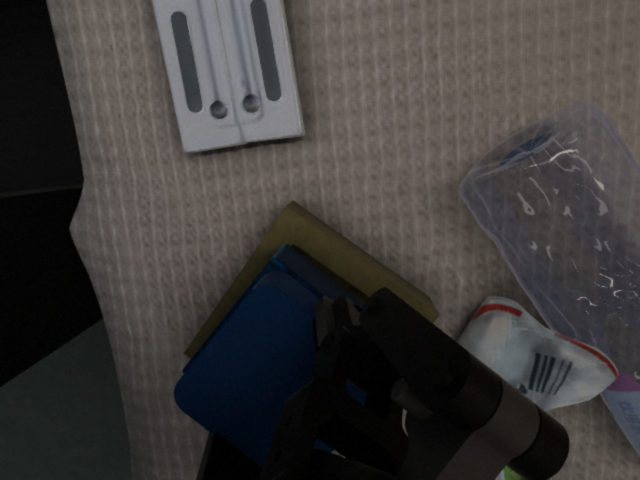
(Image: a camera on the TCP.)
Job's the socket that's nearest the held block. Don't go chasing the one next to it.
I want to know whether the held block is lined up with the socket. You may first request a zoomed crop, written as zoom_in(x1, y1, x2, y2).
zoom_in(90, 90, 480, 480)
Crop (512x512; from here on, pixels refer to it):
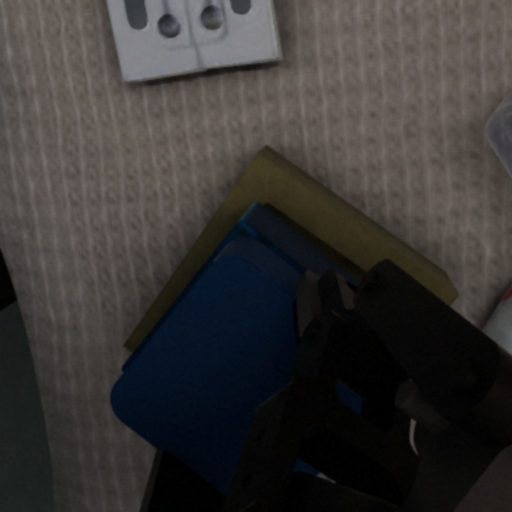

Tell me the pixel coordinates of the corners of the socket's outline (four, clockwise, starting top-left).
(266, 201), (410, 302), (308, 431), (169, 336)

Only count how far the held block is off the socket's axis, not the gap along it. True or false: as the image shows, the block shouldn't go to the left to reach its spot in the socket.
True

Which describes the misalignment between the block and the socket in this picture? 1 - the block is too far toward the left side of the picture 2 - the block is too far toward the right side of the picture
1

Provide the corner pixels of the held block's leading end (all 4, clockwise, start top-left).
(256, 199), (394, 310), (285, 434), (152, 330)

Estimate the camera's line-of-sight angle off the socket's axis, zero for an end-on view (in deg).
22°

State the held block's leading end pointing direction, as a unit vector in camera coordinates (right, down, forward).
[0.07, -0.15, 0.99]

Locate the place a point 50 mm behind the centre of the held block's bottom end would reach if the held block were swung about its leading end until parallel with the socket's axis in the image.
(253, 384)

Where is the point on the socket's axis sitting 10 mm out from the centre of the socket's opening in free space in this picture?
(285, 330)

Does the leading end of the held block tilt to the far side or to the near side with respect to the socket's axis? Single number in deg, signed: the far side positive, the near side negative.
1

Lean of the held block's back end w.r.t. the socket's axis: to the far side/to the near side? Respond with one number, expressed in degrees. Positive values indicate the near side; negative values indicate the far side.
1

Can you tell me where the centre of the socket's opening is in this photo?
(288, 319)

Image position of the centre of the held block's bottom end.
(271, 320)

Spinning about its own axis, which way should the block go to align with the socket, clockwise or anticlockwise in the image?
It should go anticlockwise.

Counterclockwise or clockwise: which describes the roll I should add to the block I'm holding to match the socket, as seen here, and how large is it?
Counterclockwise, 3°.

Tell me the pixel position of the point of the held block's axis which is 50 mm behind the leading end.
(251, 380)
